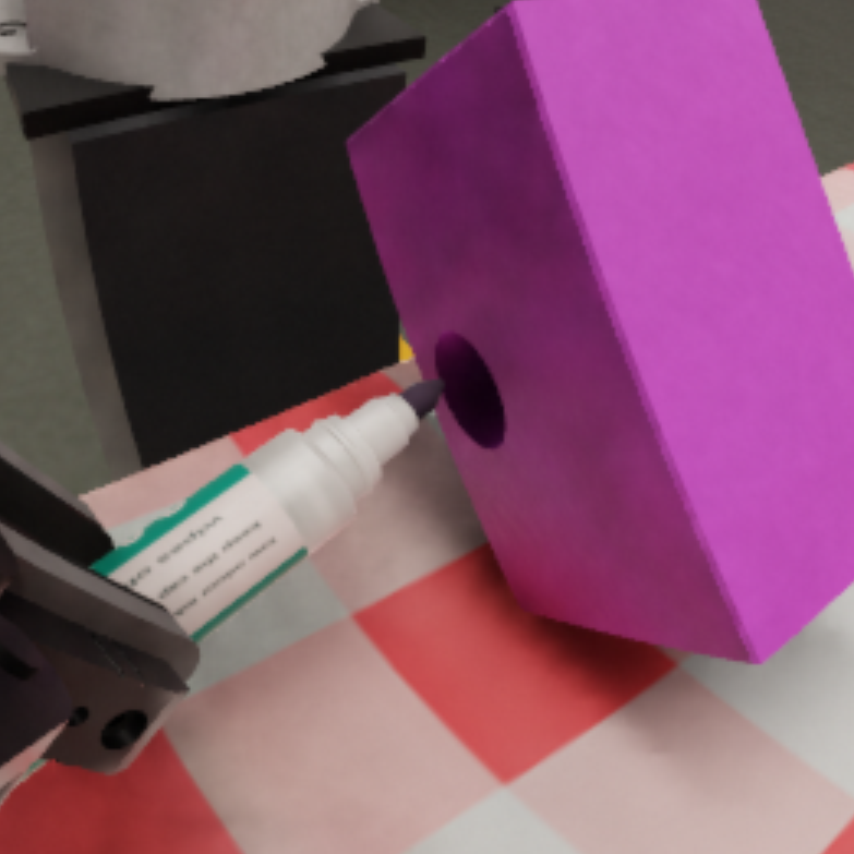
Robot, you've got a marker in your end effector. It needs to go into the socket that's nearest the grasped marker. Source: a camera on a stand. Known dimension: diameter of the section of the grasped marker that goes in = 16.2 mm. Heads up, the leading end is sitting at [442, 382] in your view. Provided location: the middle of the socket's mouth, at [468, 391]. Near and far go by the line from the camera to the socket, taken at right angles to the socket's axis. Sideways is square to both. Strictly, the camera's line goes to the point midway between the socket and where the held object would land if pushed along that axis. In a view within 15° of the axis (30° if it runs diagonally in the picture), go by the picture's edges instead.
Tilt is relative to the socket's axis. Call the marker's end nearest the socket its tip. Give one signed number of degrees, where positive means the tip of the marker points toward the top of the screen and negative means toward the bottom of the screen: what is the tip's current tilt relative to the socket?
13
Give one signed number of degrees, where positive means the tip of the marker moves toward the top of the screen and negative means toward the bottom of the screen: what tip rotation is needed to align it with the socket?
-13
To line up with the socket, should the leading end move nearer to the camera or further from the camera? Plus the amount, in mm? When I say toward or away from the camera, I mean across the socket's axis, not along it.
Nearer, 2.0 mm
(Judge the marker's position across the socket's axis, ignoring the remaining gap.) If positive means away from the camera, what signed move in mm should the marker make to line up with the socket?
-2.0 mm
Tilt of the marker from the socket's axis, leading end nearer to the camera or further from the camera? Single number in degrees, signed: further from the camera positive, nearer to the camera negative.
3
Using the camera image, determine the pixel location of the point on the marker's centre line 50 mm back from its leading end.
[196, 566]
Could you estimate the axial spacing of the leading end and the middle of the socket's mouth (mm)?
2.8 mm
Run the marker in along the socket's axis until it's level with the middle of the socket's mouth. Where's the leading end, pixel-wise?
[456, 376]
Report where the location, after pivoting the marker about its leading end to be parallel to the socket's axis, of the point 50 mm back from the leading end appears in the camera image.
[153, 491]
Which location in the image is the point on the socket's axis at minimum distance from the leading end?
[454, 397]
